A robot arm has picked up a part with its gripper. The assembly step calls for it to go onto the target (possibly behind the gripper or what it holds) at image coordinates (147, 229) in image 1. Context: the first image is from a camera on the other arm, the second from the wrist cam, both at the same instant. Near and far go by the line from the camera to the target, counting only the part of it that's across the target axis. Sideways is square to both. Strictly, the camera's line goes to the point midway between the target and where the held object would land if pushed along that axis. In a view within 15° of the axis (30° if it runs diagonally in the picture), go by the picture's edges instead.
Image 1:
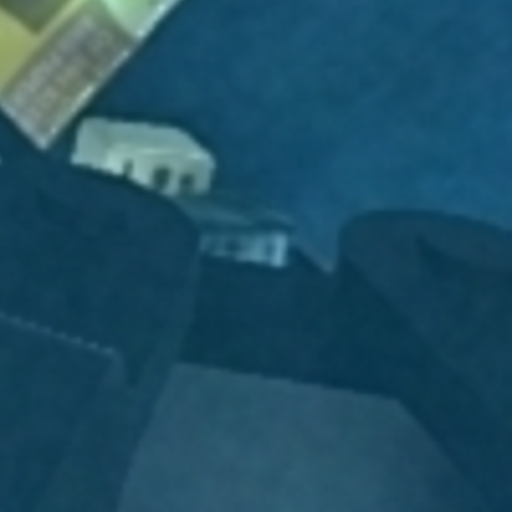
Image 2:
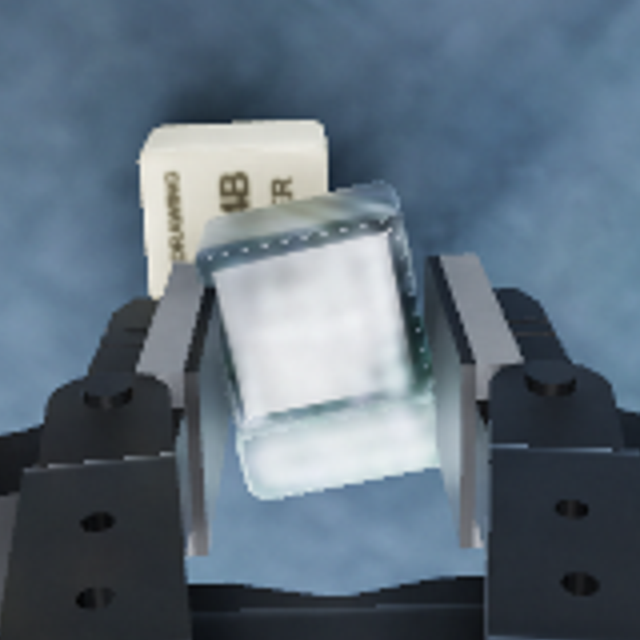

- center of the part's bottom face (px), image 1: (197, 257)
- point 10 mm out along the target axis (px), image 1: (171, 253)
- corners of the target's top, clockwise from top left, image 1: (114, 147), (218, 159), (180, 310), (78, 298)
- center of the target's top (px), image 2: (240, 283)
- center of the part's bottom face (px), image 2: (323, 314)
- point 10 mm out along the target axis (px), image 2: (237, 310)
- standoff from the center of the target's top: 2.7 mm
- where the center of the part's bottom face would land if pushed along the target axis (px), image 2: (323, 307)
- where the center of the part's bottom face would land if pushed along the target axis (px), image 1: (190, 250)

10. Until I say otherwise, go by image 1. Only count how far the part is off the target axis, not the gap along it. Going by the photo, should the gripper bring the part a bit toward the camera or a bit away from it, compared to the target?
A bit toward the camera, 11.8 mm.

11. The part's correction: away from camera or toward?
Toward the camera.

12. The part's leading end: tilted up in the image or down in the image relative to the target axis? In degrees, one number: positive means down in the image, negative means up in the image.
-1

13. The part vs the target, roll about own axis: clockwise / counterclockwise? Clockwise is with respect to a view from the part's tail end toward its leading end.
counterclockwise

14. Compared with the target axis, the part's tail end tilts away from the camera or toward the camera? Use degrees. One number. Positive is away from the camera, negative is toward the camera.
-1
